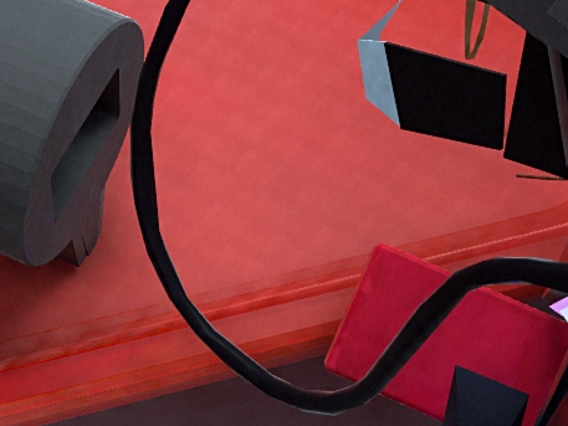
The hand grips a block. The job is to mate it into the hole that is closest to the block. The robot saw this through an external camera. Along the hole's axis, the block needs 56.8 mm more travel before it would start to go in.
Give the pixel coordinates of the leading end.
[349, 304]

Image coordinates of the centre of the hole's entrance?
[86, 144]

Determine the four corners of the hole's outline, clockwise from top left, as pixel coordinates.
[119, 65], [120, 116], [54, 224], [50, 176]

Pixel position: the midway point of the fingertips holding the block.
[533, 391]

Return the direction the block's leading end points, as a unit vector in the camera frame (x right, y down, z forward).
[-0.91, -0.39, 0.11]

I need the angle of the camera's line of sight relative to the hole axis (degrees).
74 degrees

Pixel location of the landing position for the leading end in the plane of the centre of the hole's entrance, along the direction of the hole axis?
[73, 187]

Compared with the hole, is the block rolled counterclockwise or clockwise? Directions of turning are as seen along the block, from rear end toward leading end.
Counterclockwise

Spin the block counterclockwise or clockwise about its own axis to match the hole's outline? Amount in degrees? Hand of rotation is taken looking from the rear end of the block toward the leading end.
Clockwise, 28 degrees

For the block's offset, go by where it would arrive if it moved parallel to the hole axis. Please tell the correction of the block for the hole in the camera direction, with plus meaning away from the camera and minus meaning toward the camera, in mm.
-2.8 mm

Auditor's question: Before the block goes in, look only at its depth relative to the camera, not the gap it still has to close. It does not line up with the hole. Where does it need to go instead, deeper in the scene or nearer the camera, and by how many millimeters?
Nearer the camera, 2.8 mm

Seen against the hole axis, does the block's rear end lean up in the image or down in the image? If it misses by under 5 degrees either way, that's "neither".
neither

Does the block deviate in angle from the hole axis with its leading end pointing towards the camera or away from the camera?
Towards

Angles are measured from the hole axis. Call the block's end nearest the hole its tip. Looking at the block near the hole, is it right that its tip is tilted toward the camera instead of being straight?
Yes

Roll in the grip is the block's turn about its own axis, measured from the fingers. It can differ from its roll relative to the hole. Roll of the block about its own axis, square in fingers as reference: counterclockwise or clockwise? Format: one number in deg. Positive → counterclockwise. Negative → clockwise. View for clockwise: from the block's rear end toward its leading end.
9

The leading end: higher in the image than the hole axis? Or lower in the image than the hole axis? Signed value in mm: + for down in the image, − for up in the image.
8.4
